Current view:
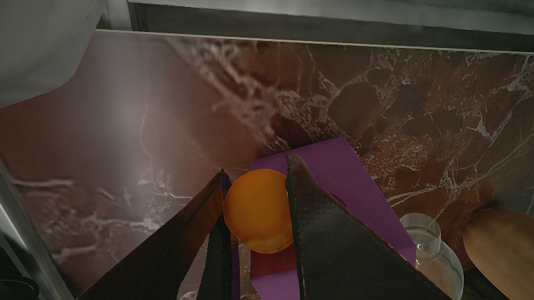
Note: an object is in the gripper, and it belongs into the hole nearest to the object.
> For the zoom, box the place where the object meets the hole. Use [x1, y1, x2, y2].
[120, 60, 360, 300]
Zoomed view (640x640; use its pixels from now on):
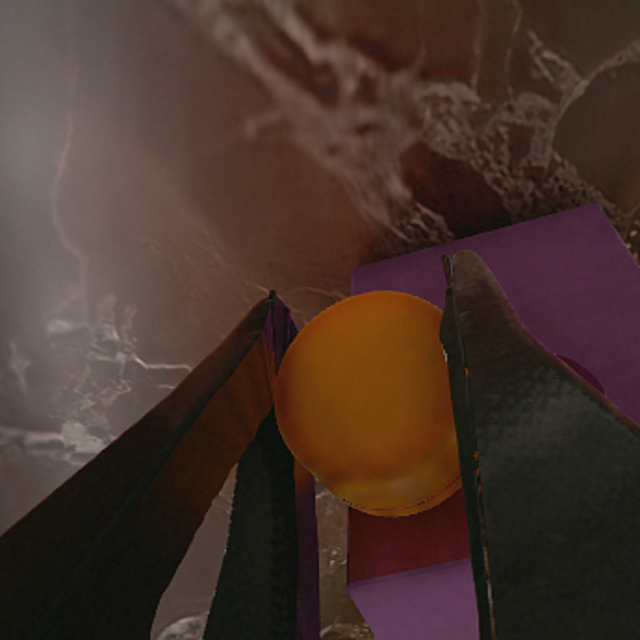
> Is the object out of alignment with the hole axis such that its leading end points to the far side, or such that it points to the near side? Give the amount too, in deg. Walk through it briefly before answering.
Leading end at [397, 419]
10 mm back along its center line: [380, 394]
If it were straight, that would be at [379, 376]
The difference has a component of 15.0 px to the near side
At about 4.53 px/mm, that's 15.0 / 4.53 = 3.3 mm
Its back end leans asin(3.3 / 10) = 19° that way, so its leading end points to the far side
So: far side, 19°
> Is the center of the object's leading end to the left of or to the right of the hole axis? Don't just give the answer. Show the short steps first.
Leading end at [397, 419], hole at [514, 415]
Gap along the axis ≈ 9.3 mm
Pushed straight in, it lands at [412, 455]
Its miss has a component of 108.9 px left
Scale that way ≈ 5.84 px/mm
Offset = 108.9 / 5.84 = 18.6 mm
So: left
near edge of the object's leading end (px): [425, 510]
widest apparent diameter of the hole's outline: 187 px
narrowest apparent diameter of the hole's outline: 145 px
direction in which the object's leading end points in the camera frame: [0.26, 0.58, 0.77]
